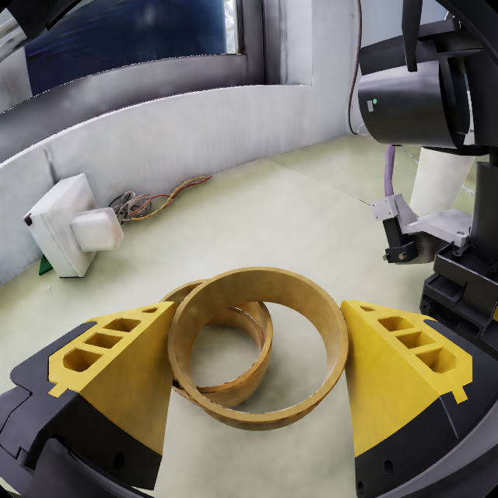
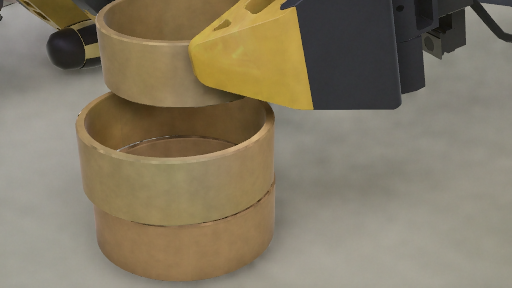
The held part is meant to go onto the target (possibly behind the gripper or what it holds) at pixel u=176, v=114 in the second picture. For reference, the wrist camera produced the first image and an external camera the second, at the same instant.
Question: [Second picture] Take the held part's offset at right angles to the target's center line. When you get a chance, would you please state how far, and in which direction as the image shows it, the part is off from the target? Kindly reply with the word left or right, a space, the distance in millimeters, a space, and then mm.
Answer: right 7.3 mm
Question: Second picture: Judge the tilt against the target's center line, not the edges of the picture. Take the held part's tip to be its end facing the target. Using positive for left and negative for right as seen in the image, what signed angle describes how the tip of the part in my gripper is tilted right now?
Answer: -3°
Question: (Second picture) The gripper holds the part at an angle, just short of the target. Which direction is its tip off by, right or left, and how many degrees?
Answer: Right, 3 degrees
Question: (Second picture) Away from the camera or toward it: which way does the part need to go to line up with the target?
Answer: toward
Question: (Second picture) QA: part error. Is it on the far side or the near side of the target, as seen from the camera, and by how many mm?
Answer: Far side, 30.8 mm
